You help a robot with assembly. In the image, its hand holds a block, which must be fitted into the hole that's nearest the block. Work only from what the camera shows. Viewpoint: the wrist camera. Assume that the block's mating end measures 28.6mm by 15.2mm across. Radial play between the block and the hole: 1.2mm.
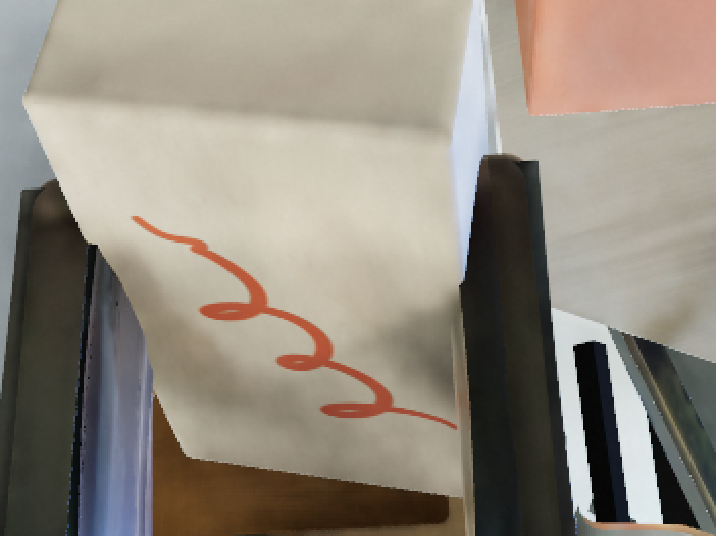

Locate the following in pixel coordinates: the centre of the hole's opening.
(280, 436)

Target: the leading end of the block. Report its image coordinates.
(343, 403)

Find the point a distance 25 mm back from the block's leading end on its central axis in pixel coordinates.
(312, 278)

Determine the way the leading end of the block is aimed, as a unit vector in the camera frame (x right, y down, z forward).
[0.15, 0.63, 0.76]

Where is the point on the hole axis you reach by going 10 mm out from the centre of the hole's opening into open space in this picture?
(268, 411)

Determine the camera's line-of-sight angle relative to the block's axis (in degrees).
24°

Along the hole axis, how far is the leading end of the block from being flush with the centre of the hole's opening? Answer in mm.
Hard to tell from nearly end-on: about 0 to 17 mm. A side view would help.

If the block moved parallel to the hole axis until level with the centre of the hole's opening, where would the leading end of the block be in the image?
(345, 410)

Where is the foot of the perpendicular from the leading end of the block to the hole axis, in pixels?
(277, 429)

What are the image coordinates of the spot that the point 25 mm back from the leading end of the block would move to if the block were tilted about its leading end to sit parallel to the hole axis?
(318, 329)

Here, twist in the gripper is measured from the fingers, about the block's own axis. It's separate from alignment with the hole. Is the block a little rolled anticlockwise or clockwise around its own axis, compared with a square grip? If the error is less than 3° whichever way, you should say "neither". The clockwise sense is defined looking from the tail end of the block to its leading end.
clockwise

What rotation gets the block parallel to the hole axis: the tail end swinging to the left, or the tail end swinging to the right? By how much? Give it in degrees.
right, 1°

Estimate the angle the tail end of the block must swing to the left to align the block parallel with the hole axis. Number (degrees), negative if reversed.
-1

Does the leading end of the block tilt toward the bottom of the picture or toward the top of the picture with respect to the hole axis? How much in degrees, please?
down, 10°

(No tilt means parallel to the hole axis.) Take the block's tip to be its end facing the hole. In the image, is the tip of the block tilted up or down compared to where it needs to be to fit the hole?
down

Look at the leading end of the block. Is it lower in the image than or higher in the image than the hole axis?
higher

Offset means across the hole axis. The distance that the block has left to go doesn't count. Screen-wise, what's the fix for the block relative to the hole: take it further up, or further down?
Take it further down on the screen.

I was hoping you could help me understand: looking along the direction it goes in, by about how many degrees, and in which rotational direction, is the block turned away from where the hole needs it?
12° clockwise

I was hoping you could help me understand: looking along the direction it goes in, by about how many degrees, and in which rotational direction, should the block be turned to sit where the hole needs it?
12° counterclockwise
